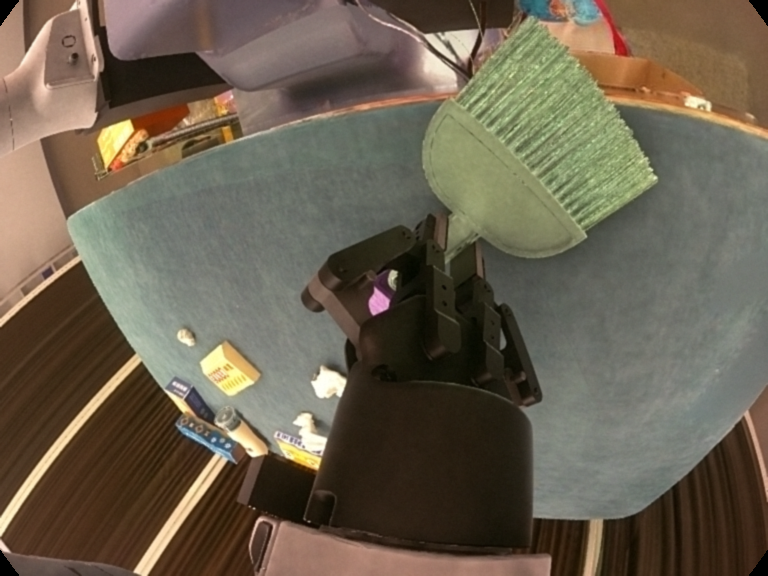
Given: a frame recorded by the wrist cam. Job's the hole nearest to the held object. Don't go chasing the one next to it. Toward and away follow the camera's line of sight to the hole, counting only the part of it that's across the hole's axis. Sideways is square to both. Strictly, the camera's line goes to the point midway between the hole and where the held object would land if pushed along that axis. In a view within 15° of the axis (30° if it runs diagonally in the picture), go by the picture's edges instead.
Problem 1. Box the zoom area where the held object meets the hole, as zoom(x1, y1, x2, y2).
zoom(340, 240, 440, 340)
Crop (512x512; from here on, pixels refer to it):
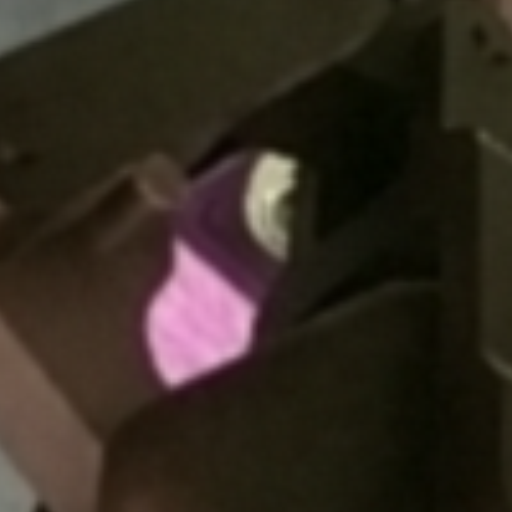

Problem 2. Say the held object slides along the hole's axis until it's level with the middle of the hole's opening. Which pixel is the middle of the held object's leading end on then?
(273, 243)

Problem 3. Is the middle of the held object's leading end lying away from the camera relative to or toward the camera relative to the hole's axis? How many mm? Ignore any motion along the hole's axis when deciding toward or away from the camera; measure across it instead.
away, 5 mm

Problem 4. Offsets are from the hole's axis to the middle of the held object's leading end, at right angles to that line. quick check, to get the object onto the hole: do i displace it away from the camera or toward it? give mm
toward the camera, 5 mm

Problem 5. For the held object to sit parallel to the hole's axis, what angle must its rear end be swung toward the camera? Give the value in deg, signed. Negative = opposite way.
-1

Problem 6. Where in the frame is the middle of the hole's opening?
(259, 259)

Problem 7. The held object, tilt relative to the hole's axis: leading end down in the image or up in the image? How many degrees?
up, 1 degree

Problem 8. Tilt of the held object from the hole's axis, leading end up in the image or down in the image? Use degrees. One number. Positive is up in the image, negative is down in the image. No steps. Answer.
1

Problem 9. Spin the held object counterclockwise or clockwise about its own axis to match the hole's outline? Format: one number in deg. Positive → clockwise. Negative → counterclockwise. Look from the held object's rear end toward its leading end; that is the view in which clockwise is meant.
12

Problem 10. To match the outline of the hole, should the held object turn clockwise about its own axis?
yes

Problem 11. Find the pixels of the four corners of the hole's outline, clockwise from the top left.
(212, 196), (321, 292), (305, 322), (194, 224)

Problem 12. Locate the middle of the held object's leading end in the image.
(276, 240)

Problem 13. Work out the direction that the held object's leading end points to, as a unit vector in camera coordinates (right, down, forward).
[-0.57, 0.50, 0.65]

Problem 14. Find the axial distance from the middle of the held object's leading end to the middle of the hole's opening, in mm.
1 mm

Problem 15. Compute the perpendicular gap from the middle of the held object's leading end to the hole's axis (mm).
5 mm
